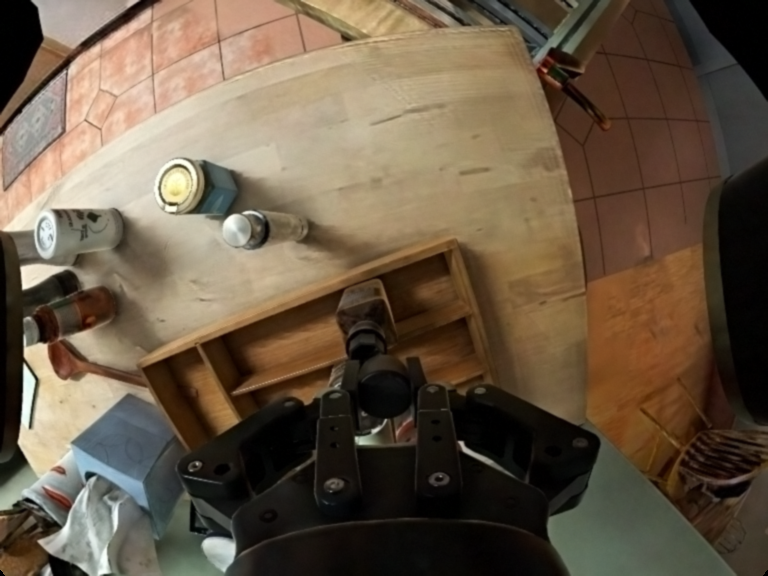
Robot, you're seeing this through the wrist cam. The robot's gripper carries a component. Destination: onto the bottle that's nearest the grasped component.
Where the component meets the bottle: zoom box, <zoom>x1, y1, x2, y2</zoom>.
<zoom>330, 310, 440, 420</zoom>
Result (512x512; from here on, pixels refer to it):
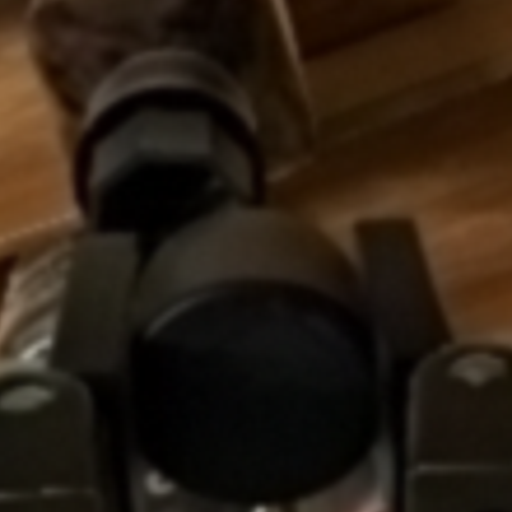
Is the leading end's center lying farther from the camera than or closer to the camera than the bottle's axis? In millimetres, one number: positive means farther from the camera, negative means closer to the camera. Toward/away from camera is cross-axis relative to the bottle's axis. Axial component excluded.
+3
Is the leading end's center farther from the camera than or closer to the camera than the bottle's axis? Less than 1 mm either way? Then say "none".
farther
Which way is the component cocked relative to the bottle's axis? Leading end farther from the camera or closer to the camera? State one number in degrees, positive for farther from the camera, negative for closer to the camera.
0
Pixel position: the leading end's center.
(249, 313)
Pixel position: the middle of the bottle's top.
(168, 229)
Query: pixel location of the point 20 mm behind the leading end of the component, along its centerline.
(255, 399)
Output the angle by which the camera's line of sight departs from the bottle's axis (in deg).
23°
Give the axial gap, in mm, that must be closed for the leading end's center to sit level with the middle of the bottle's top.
17 mm
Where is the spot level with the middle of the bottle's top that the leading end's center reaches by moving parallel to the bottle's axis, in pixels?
(243, 251)
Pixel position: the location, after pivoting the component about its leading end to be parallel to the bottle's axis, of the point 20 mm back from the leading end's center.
(258, 399)
